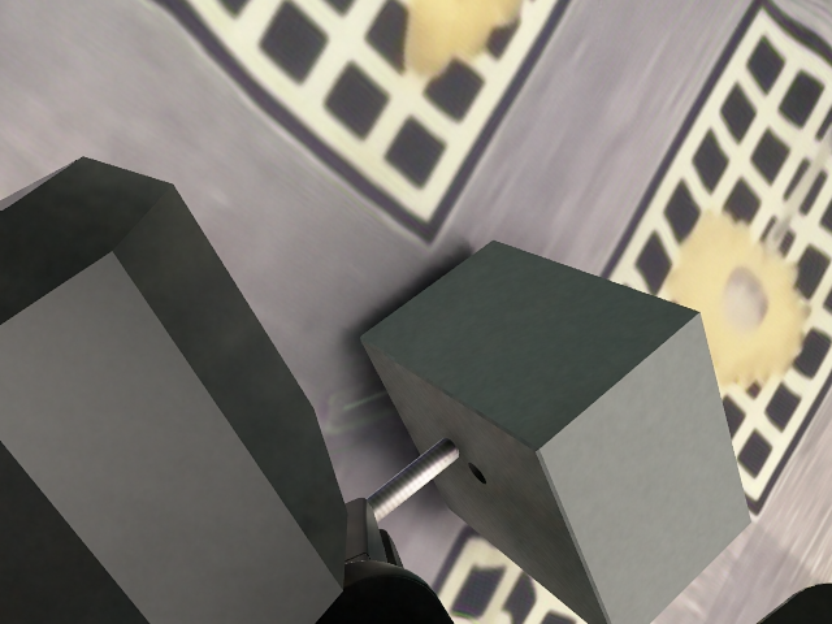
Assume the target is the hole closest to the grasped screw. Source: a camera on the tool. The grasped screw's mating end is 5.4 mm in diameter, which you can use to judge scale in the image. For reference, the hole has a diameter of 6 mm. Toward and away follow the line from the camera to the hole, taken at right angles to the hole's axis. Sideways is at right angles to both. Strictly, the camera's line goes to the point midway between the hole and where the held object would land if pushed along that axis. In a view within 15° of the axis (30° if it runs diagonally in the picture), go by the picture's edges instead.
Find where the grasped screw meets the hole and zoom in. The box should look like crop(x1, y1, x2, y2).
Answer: crop(360, 360, 510, 510)
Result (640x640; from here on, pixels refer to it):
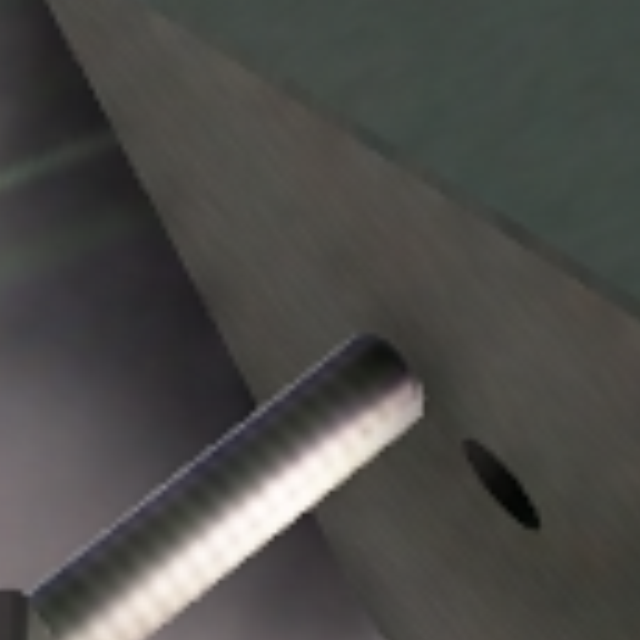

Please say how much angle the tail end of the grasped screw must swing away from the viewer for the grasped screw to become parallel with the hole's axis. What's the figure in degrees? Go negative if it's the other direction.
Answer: 0

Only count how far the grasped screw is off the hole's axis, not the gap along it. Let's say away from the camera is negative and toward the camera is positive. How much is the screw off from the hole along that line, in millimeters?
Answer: +4.1 mm

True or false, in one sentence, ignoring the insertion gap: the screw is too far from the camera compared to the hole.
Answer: False, it is not too far from the camera.
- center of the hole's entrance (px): [501, 484]
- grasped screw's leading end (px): [398, 367]
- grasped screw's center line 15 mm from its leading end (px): [174, 545]
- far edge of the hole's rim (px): [489, 493]
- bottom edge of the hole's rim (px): [539, 530]
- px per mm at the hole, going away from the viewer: 4.8
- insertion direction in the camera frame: [0.77, -0.56, 0.31]
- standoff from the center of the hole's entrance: 1.4 mm
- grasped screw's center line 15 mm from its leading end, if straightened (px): [177, 547]
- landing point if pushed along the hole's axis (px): [419, 350]
